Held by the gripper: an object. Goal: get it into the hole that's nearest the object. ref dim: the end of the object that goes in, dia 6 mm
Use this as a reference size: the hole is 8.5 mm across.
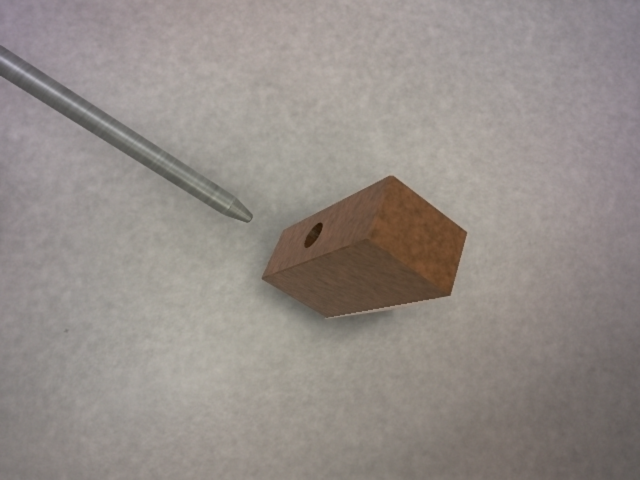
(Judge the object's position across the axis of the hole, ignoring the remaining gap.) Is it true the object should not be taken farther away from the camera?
Yes
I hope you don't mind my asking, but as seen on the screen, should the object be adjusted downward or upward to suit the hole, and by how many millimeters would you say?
Upward, 5.8 mm
